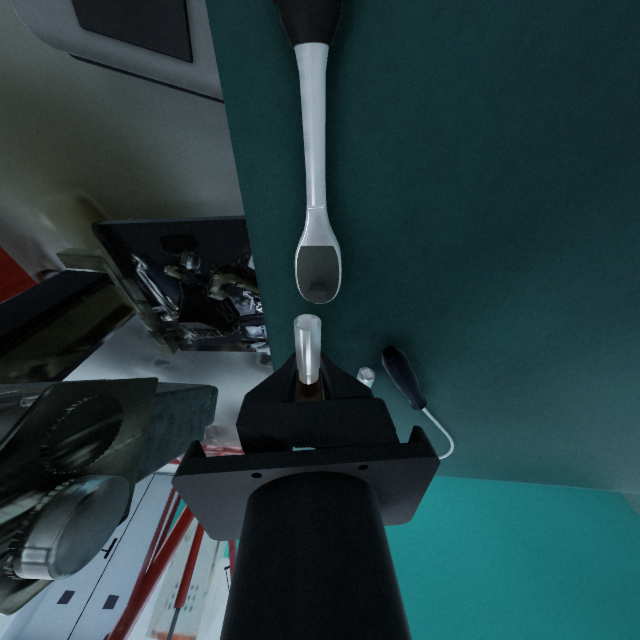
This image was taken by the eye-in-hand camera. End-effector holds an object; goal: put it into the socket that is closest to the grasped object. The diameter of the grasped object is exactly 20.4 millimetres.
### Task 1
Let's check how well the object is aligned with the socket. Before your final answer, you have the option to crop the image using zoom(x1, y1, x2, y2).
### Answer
zoom(240, 300, 350, 410)
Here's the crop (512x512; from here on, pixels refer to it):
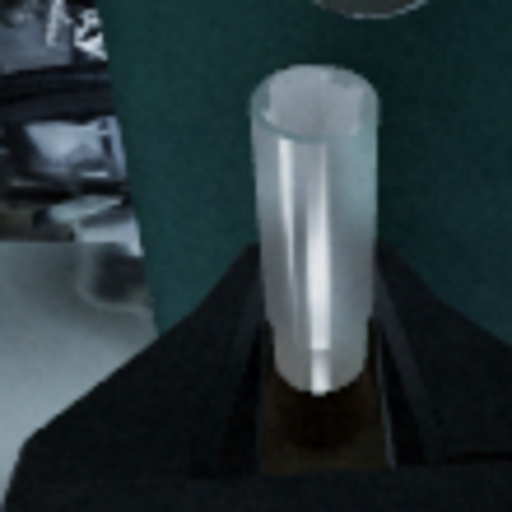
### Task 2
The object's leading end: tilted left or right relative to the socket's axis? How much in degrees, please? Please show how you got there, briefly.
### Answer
Leading end at [320, 356]
50 mm back along its center line: [315, 168]
If it were straight, that would be at [317, 187]
The difference has a component of 1.8 px left
At about 6.02 px/mm, that's 1.8 / 6.02 = 0.3 mm
Its rear end leans asin(0.3 / 50) = 0° that way
So: 0°
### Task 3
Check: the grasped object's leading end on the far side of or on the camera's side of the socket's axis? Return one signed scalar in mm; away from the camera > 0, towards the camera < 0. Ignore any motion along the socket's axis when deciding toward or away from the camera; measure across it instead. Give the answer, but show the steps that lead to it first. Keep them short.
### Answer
Leading end at [320, 356], socket at [319, 397]
Gap along the axis ≈ 1.0 mm
Pushed straight in, it lands at [320, 359]
Its miss has a component of 37.6 px away from the camera
Scale that way ≈ 4.52 px/mm
Offset = 37.6 / 4.52 = 8.3 mm
So: 8.3
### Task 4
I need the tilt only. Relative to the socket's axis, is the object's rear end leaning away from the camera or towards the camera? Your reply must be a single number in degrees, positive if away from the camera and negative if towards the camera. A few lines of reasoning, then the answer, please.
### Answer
If it were straight, the object would be seen about 33° from end-on
It's seen about 38° from end-on
Its rear end leans 38 - 33 = 5° away from the camera, so its leading end points towards the camera
So: 5
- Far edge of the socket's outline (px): [318, 348]
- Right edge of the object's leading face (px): [365, 355]
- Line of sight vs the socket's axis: 30°
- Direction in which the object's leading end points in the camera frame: [-0.02, 0.80, 0.60]
